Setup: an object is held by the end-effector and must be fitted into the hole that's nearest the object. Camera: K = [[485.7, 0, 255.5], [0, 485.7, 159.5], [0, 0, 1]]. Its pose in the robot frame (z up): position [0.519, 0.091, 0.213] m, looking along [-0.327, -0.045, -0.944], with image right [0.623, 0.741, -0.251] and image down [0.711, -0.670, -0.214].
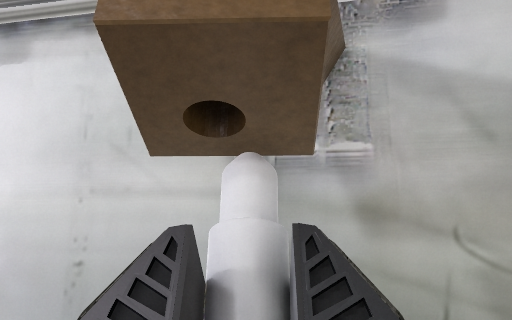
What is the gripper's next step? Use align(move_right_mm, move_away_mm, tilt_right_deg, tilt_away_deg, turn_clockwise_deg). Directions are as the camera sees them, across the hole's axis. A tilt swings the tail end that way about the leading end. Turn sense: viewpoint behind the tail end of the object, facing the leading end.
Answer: align(-9.7, -4.4, 0, 1, 0)
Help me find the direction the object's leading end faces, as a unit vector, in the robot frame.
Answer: [-0.77, 0.55, -0.33]
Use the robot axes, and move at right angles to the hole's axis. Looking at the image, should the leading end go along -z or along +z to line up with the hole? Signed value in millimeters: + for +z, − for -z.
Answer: +7.0
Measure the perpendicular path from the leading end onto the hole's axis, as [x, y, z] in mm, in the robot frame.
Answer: [-6.4, -4.9, 7.0]
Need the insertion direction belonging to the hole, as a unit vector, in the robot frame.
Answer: [-0.77, 0.56, -0.31]
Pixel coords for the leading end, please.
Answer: (250, 157)
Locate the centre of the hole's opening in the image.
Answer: (214, 120)
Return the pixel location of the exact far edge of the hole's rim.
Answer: (214, 137)
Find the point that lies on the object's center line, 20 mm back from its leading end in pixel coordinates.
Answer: (248, 229)
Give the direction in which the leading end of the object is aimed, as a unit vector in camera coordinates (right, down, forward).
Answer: [0.01, -0.84, 0.53]
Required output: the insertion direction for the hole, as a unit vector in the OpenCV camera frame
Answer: [0.01, -0.85, 0.52]
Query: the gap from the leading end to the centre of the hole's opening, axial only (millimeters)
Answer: 8.2
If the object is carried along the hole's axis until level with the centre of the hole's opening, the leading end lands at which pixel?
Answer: (250, 131)
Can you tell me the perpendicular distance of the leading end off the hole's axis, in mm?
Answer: 10.6
